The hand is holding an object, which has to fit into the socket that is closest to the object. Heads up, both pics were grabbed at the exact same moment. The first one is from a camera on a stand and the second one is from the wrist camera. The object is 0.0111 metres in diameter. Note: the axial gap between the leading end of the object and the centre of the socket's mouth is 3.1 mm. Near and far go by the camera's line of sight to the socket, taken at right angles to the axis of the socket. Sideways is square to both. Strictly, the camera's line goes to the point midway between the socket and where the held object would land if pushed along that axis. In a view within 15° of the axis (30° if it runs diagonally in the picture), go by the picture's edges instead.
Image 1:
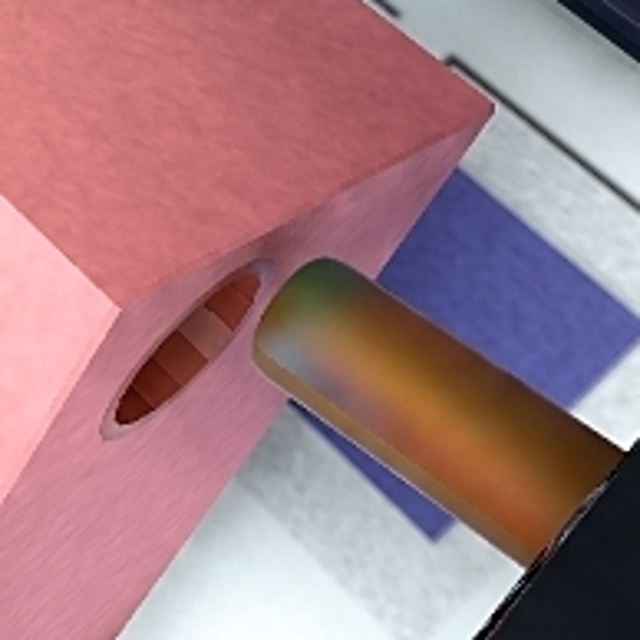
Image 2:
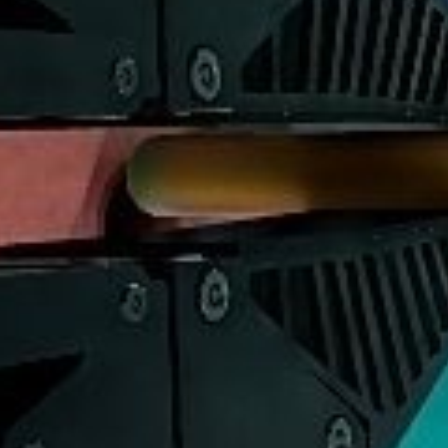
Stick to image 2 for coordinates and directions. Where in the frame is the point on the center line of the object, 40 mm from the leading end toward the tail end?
[414, 170]

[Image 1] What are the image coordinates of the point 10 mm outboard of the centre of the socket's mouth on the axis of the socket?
[282, 440]

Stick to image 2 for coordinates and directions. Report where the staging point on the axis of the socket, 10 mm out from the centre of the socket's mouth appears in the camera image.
[209, 229]

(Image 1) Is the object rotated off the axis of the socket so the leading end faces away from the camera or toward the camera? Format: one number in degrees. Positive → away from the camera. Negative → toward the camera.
5.2

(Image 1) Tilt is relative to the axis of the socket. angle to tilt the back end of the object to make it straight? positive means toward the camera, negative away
-5.2°

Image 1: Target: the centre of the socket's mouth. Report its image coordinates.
[188, 350]

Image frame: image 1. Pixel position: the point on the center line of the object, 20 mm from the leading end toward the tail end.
[508, 463]

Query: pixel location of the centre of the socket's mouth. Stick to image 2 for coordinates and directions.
[140, 225]

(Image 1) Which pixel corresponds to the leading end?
[285, 306]

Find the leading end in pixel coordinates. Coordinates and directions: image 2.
[149, 175]

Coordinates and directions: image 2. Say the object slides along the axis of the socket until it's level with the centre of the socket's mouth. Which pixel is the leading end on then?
[128, 174]

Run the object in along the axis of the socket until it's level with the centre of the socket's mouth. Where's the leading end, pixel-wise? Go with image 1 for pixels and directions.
[256, 279]
